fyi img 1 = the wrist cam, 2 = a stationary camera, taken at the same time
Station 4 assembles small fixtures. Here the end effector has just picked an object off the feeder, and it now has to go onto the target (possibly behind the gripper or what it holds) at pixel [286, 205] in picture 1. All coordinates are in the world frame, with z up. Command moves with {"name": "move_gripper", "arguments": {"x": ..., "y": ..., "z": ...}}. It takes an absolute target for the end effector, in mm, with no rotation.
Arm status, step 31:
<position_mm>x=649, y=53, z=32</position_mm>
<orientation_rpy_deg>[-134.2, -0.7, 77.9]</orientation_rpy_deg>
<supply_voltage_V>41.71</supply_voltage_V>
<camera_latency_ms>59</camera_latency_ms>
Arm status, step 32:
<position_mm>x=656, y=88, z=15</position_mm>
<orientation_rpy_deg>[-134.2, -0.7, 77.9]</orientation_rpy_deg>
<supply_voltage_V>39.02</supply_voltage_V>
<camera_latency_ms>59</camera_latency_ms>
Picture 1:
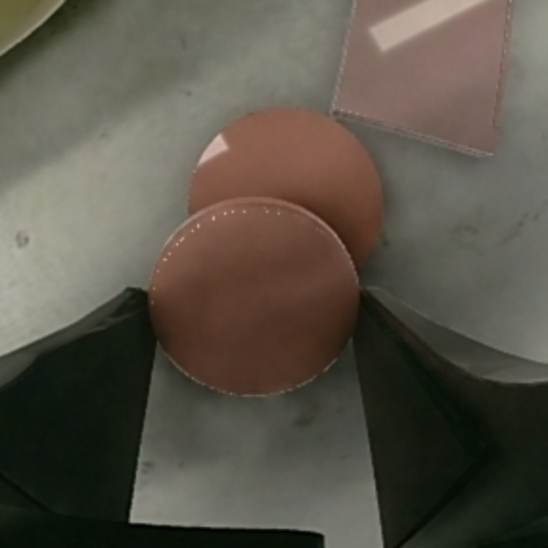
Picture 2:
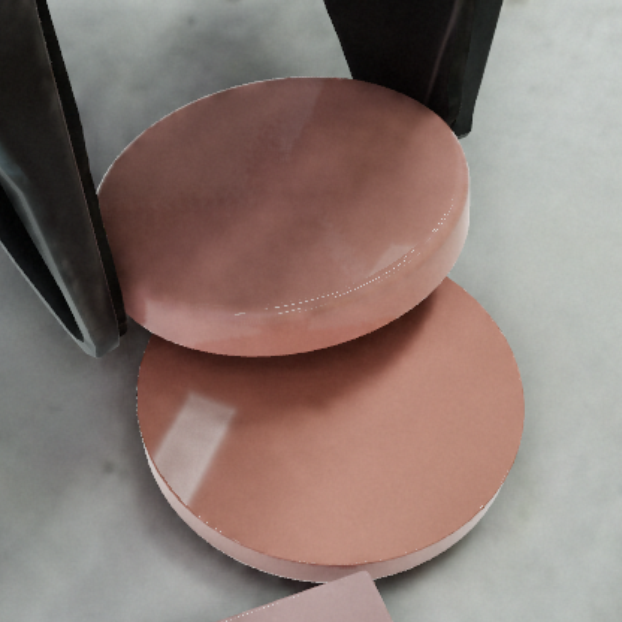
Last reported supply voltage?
39.02 V
